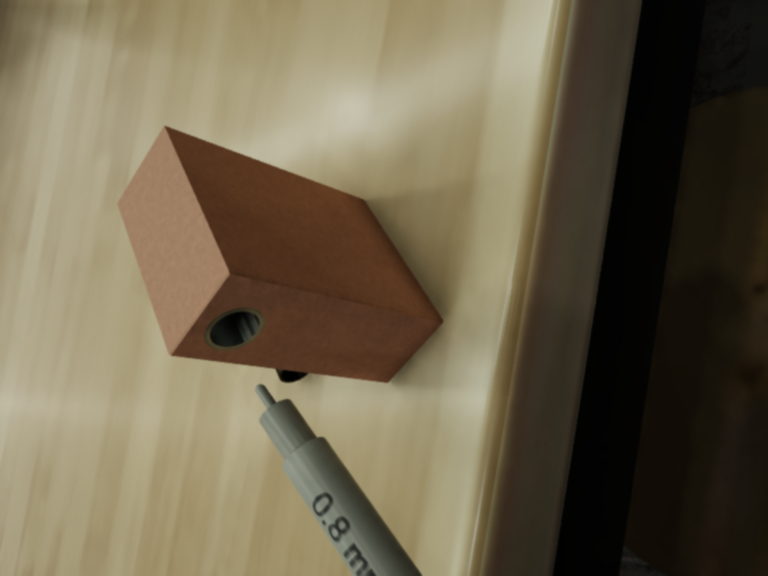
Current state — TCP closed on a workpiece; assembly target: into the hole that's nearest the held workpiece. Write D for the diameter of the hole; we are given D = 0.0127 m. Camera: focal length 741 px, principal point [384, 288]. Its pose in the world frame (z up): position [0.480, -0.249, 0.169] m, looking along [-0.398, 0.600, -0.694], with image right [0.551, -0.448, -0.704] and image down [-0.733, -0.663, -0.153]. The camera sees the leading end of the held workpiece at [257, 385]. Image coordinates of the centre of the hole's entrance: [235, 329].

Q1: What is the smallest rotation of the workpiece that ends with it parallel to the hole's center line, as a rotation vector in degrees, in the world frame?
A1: [-12, 1, -2]
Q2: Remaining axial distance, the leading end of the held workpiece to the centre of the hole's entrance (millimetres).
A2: 16.2 mm
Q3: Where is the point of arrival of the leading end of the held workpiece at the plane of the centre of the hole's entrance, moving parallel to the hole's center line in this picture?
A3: [236, 335]
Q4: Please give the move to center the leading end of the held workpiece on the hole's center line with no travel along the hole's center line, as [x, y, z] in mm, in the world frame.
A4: [1.9, -0.1, 1.5]
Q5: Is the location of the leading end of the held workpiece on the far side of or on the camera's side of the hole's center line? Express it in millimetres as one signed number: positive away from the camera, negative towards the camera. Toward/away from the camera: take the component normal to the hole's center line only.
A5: 2.4
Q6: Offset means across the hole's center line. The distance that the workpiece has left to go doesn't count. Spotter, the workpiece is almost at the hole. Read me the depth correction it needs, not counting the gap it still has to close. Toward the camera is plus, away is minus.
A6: +2.4 mm
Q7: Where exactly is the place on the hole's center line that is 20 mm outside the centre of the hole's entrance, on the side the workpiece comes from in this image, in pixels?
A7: [261, 392]
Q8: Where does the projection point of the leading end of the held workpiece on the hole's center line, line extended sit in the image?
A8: [256, 379]
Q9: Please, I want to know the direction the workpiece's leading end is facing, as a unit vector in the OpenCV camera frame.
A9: [-0.58, -0.69, 0.44]
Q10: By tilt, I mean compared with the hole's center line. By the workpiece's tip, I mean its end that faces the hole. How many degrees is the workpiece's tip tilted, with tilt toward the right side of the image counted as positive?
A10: -10.0°
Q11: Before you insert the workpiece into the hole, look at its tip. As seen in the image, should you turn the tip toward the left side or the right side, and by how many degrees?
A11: The right side, 10.0 degrees
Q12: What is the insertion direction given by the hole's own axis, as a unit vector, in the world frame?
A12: [0.04, 1.00, 0.00]
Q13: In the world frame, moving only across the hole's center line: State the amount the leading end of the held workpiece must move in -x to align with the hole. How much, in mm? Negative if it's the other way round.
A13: -1.9
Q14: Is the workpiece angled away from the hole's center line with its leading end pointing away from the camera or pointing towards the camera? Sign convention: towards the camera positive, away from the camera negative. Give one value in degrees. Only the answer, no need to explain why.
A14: 7.3
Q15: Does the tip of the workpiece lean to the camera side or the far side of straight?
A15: It leans to the camera side, by 7.3°.
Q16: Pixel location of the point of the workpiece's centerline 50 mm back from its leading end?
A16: [380, 564]
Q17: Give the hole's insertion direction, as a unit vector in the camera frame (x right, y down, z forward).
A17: [-0.42, -0.69, 0.58]
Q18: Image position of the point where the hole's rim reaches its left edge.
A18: [210, 339]
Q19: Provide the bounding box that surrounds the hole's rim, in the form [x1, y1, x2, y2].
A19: [209, 311, 259, 346]
